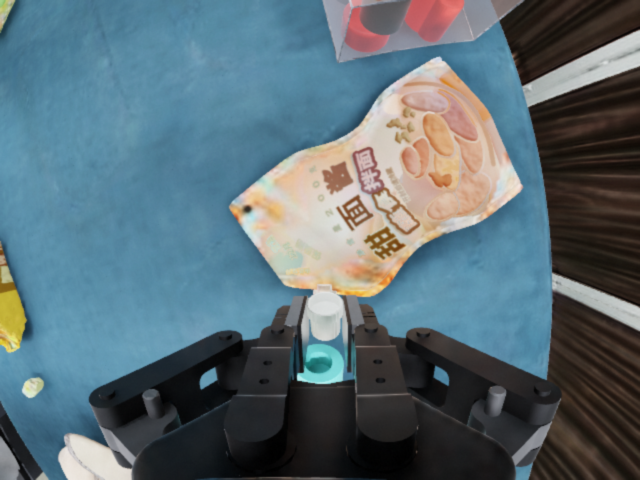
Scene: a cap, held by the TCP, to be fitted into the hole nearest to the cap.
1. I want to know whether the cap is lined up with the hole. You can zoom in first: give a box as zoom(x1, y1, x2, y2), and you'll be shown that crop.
zoom(280, 290, 380, 390)
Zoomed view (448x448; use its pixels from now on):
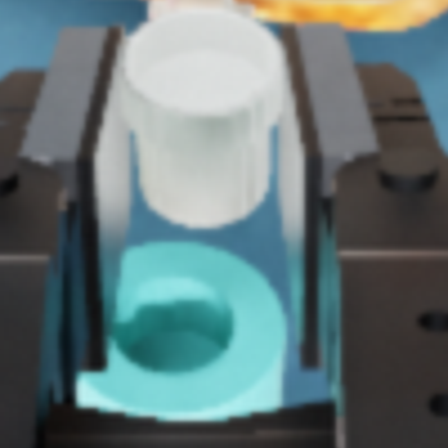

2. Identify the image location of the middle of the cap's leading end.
(204, 181)

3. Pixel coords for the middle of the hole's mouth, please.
(172, 324)

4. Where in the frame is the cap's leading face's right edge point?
(269, 179)

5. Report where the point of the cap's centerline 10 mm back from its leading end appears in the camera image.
(202, 119)

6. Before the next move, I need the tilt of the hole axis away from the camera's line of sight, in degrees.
37

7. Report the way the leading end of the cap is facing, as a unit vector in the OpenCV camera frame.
[0.03, 0.86, 0.52]

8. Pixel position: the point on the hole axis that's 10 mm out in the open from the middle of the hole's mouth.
(171, 274)

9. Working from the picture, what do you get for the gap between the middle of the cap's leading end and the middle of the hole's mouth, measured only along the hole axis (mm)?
23.4

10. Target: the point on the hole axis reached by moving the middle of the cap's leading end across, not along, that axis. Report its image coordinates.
(168, 200)

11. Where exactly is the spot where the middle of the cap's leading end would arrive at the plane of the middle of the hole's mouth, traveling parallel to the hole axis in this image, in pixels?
(205, 306)

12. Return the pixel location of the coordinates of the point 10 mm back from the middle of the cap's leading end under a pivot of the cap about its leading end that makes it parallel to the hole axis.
(204, 119)

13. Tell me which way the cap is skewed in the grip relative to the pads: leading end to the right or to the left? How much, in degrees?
0°

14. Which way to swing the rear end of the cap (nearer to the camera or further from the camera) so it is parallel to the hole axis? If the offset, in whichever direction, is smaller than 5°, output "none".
none

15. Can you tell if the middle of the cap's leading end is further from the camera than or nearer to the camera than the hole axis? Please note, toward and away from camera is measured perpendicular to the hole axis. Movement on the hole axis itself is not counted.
further

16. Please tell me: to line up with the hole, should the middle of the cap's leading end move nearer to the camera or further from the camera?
nearer
